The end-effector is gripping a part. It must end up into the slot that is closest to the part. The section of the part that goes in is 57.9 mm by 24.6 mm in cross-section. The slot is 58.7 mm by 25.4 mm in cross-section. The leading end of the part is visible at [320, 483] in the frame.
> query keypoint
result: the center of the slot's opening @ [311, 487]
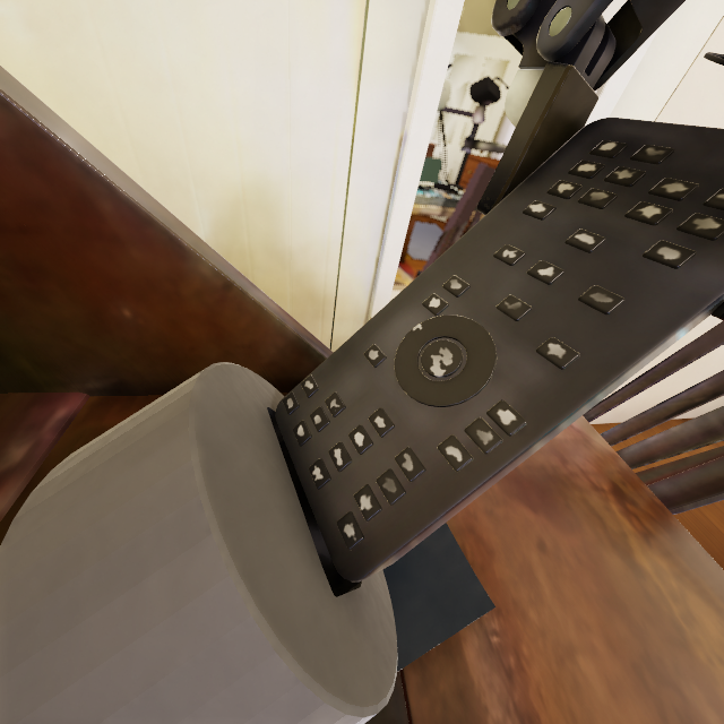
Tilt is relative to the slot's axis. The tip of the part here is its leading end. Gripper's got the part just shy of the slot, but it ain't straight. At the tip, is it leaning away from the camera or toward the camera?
Away
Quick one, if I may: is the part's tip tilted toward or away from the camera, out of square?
Away
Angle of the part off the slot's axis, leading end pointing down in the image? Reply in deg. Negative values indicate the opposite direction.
5
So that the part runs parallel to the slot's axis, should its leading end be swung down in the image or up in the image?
up
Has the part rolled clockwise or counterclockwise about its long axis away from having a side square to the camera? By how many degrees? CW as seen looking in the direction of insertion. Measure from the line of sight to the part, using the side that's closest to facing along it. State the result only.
23 degrees clockwise
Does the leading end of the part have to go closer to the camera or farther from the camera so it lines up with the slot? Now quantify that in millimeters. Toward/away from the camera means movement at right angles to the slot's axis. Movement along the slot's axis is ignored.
0.6 mm farther
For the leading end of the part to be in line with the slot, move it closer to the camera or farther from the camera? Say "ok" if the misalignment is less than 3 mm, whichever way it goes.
ok
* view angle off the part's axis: 63 degrees
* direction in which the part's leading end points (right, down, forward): [-0.74, 0.66, 0.09]
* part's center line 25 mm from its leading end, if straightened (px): [384, 439]
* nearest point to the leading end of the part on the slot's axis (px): [320, 481]
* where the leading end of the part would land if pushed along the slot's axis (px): [311, 489]
